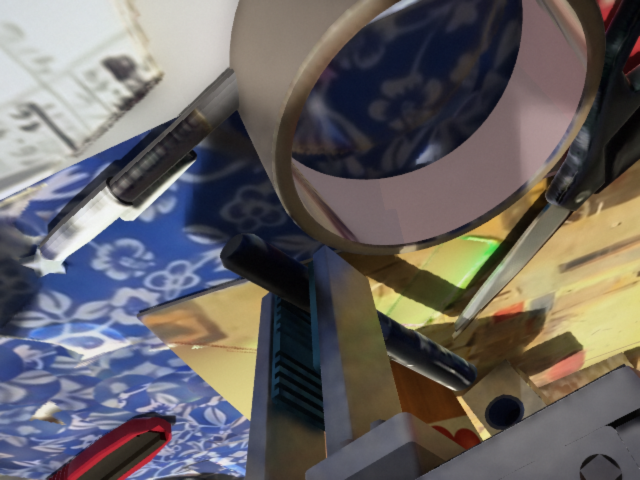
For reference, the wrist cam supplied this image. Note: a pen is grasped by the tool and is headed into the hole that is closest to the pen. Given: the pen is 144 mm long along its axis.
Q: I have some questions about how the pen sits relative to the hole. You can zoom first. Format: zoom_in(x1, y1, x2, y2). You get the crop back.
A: zoom_in(360, 240, 600, 480)
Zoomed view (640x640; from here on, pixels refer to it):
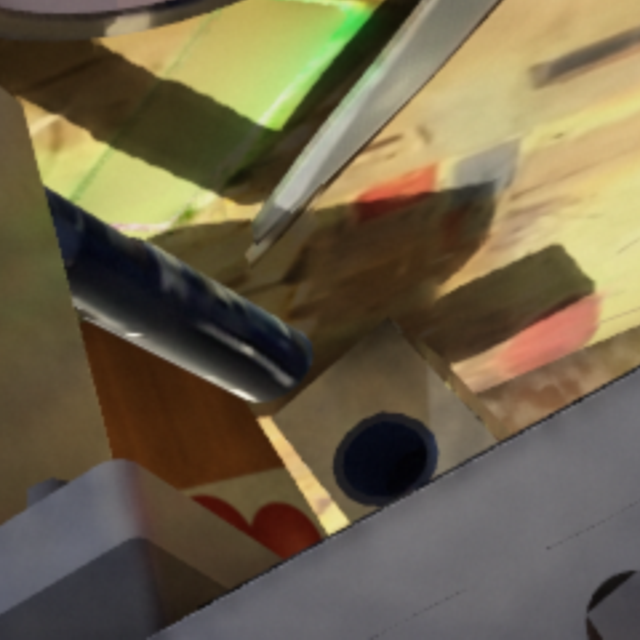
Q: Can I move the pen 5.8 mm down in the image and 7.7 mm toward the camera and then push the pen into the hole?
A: Not yet. That move goes the wrong way. Swing the pen's back end 7° toward the camera, pivoting on its leading end. Move the pen 5.8 mm down in the image and 7.7 mm away from the camera. Then guide it straight in.
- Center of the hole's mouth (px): [384, 459]
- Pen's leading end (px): [278, 367]
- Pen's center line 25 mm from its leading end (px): [204, 325]
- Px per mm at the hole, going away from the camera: 4.6
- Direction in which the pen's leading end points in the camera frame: [0.67, 0.45, 0.59]
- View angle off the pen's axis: 32°
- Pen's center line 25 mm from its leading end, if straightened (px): [219, 334]
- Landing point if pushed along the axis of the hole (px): [426, 453]
